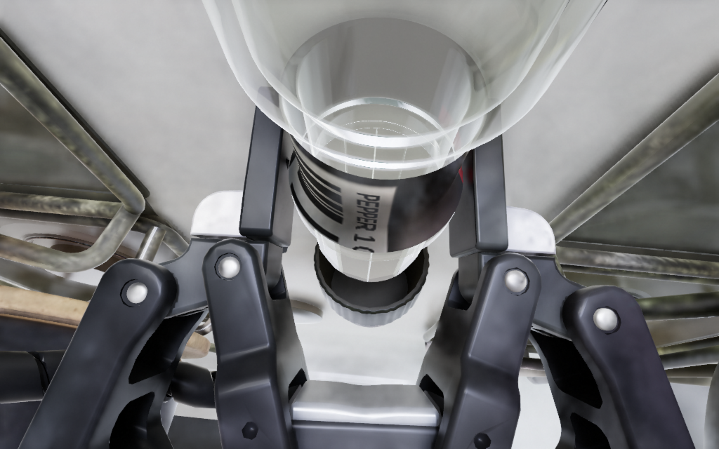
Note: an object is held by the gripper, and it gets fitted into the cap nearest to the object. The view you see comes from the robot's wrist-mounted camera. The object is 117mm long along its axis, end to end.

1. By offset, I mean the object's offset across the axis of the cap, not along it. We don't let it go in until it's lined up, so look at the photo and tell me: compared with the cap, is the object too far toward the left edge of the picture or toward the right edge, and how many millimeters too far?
Toward the left edge, 1 mm
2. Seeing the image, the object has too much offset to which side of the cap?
The left
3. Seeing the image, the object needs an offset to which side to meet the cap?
The right
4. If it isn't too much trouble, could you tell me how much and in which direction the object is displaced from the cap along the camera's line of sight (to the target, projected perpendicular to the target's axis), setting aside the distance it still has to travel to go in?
6 mm away from the camera
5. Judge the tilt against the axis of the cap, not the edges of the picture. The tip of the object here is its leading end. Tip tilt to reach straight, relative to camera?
6° toward the camera.
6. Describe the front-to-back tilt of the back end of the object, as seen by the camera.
Leaning toward the camera
